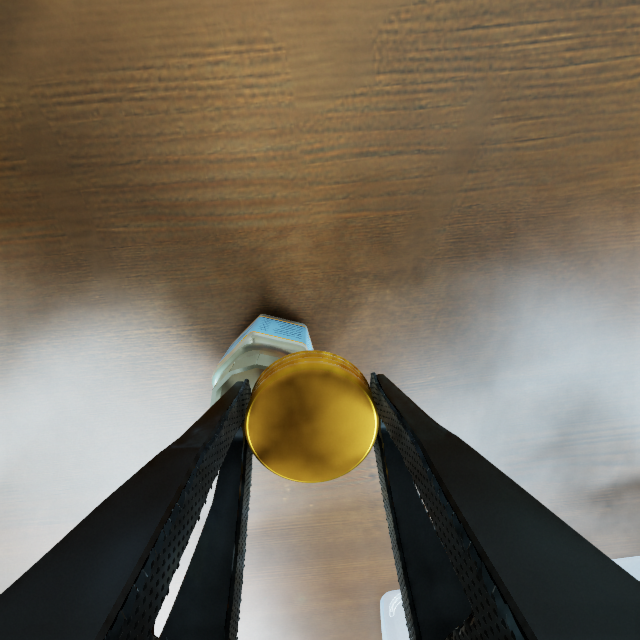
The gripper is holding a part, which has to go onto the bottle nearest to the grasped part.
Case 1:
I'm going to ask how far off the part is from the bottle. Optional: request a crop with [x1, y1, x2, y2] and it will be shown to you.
[60, 190, 450, 580]
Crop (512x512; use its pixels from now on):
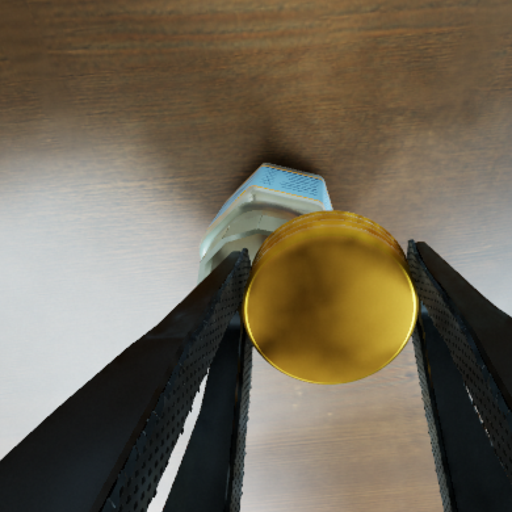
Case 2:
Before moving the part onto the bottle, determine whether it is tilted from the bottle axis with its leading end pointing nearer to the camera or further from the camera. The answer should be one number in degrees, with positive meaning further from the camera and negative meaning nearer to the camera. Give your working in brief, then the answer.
Leading end at (330, 285)
10 mm back along its center line: (331, 309)
If it were straight, that would be at (330, 312)
The difference has a component of 2.8 px nearer to the camera
At about 3.68 px/mm, that's 2.8 / 3.68 = 0.8 mm
Its back end leans asin(0.8 / 10) = 5° that way, so its leading end points further from the camera
=> 5
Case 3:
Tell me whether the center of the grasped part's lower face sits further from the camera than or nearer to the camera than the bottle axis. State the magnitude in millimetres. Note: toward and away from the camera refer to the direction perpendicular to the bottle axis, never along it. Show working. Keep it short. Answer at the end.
Leading end at (330, 285), bottle at (263, 288)
Gap along the axis ≈ 4.3 mm
Pushed straight on, it lands at (330, 275)
Its miss has a component of 19.8 px nearer to the camera
Scale that way ≈ 3.23 px/mm
Offset = 19.8 / 3.23 = 6.1 mm
=> 6.1 mm nearer
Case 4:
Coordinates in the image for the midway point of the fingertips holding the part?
(330, 266)
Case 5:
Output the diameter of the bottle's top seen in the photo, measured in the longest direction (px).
132
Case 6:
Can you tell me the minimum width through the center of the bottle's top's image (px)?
110
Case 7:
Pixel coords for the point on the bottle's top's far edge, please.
(257, 341)
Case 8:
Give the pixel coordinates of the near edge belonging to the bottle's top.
(269, 229)
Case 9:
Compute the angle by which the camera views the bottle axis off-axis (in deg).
37
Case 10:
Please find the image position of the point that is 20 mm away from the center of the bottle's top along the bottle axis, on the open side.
(247, 345)
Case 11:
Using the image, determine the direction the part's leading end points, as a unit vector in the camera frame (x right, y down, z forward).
[-0.04, -0.23, 0.97]
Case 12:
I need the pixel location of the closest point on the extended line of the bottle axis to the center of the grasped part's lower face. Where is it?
(260, 298)
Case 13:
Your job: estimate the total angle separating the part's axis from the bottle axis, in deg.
4
